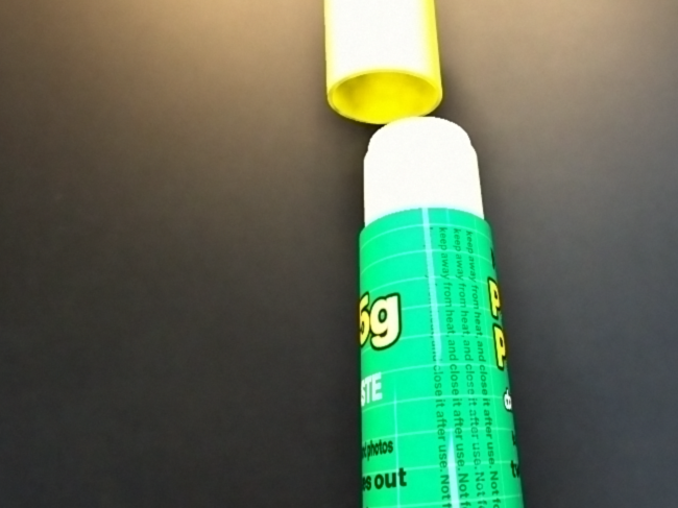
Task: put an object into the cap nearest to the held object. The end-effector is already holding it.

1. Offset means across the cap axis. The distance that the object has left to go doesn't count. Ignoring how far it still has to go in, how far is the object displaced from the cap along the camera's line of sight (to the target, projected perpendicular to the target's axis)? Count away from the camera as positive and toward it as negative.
-9 mm
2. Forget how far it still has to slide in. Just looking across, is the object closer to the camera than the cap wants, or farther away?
closer
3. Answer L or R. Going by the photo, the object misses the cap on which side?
R
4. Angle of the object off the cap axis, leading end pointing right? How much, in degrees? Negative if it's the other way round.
0.7
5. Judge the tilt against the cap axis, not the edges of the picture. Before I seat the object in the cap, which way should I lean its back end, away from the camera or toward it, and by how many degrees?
Away from the camera, by 11.9 degrees.
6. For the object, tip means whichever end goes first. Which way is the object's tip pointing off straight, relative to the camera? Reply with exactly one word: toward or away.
away
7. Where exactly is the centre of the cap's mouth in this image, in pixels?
[385, 99]
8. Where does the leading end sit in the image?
[419, 147]
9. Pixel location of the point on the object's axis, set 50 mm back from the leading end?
[433, 348]
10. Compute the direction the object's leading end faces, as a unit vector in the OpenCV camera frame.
[-0.08, -0.91, 0.40]
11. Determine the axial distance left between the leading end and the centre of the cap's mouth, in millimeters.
18 mm
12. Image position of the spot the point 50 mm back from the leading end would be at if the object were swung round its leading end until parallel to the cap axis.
[434, 355]
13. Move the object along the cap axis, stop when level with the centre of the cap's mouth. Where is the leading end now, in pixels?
[415, 80]
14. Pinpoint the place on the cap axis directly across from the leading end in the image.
[389, 162]
